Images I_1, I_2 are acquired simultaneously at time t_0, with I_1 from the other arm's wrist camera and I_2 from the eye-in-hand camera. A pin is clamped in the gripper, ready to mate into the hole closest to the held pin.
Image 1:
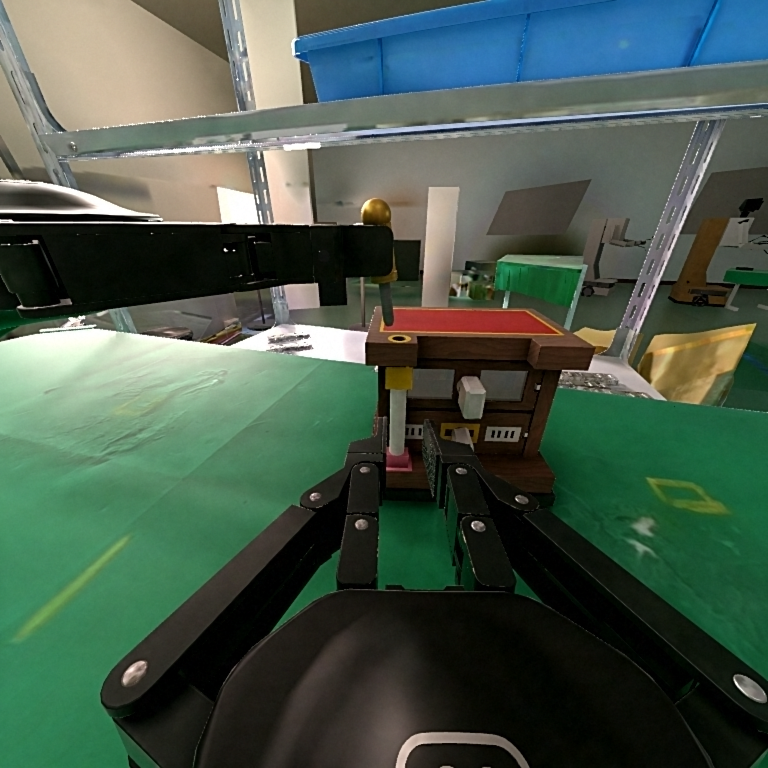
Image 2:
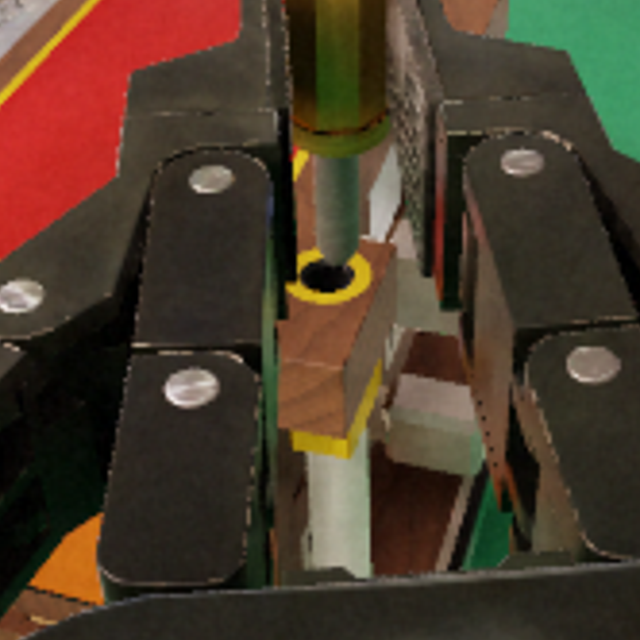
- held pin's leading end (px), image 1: (389, 325)
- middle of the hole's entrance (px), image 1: (399, 338)
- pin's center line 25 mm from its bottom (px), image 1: (383, 278)
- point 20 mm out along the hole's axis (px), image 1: (400, 302)
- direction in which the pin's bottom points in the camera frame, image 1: [0.12, 0.86, 0.50]
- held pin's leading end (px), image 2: (337, 255)
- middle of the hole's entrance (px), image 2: (326, 274)
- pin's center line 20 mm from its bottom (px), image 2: (336, 146)
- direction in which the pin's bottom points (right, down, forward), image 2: [0.02, 0.79, 0.61]
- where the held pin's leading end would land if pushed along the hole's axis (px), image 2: (339, 303)
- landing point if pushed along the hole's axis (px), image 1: (389, 340)
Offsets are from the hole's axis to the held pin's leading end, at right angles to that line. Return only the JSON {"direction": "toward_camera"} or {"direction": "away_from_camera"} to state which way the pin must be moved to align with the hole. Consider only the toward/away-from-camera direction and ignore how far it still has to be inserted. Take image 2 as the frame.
{"direction": "away_from_camera"}
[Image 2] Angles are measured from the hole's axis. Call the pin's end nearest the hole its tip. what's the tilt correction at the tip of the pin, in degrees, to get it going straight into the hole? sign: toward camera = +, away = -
+8°
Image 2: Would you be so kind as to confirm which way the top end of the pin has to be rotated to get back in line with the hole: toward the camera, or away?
Away
